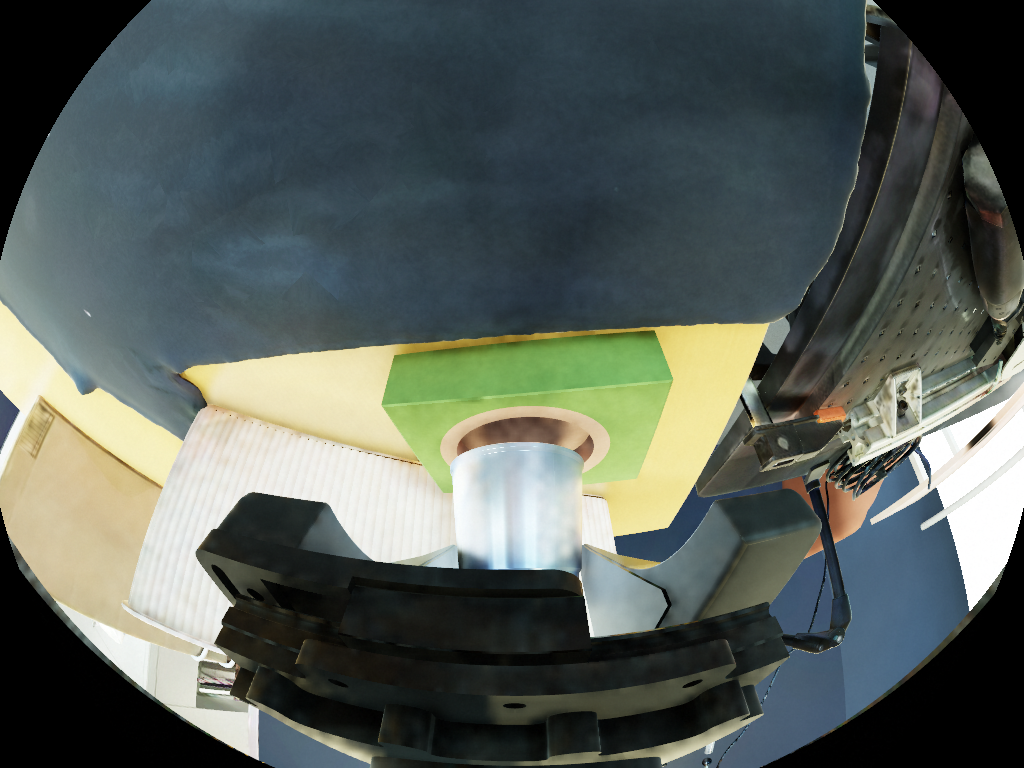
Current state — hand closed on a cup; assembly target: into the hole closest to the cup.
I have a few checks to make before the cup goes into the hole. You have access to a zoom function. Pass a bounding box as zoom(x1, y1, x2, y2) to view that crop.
zoom(370, 330, 690, 650)
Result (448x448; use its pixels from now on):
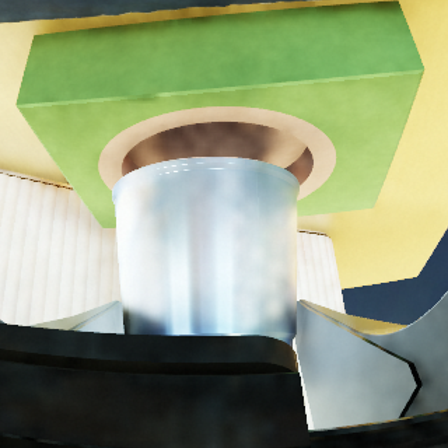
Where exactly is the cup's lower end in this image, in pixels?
(205, 194)
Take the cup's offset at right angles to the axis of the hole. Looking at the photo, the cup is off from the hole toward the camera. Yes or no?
Yes
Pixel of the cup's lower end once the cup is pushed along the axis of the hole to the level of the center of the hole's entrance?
(205, 169)
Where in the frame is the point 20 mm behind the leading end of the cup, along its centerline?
(207, 247)
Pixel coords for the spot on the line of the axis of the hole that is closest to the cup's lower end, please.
(218, 197)
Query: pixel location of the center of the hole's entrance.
(217, 173)
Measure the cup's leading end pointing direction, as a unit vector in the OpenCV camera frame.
[-0.03, -0.82, 0.57]
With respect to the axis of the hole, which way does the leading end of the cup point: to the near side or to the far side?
near side
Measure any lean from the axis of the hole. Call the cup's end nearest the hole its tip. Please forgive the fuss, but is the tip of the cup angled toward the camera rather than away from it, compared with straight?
Yes
